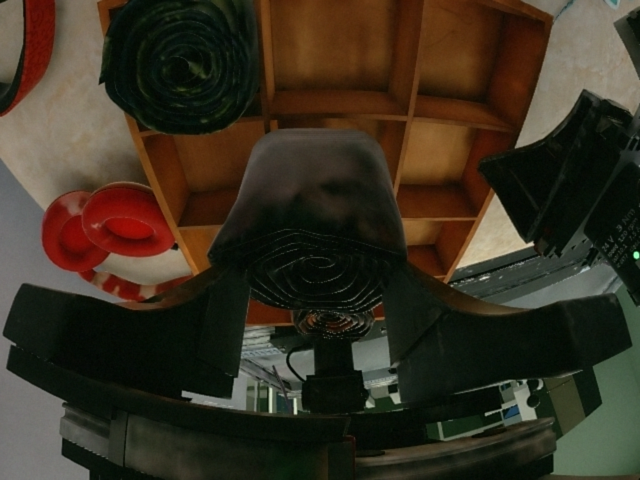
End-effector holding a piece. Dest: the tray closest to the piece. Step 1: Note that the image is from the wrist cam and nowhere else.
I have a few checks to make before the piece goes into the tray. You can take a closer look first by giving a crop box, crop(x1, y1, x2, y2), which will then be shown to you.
crop(150, 60, 470, 380)
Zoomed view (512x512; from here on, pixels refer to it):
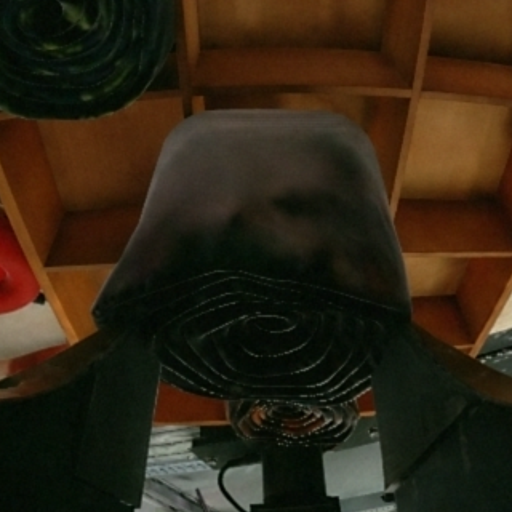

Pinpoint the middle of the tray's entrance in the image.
(299, 184)

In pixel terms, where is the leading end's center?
(266, 197)

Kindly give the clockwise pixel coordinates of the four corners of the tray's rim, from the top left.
(190, 96), (411, 96), (379, 253), (209, 260)

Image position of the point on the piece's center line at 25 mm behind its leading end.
(265, 245)

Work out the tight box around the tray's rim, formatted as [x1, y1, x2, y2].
[190, 96, 411, 260]

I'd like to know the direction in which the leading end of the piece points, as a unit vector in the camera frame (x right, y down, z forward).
[0.01, -0.80, 0.59]

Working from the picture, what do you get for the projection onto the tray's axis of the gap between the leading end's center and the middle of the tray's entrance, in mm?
9.9 mm

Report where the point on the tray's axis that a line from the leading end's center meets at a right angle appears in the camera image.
(302, 198)

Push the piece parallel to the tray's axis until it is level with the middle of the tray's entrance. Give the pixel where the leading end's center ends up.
(265, 183)

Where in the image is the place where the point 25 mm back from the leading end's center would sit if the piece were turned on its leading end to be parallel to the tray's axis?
(270, 239)

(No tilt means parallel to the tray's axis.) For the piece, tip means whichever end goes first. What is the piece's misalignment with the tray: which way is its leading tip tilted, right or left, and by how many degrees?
Right, 5 degrees

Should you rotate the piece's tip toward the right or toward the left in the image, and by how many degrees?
Toward the left, 5°

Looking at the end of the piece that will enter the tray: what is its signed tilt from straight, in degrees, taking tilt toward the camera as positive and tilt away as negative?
5°

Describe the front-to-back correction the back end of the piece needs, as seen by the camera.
Leaning toward the camera

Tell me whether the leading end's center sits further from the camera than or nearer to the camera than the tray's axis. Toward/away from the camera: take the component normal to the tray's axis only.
Nearer

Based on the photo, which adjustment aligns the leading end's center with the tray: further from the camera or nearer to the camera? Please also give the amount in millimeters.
Further, 3.0 mm
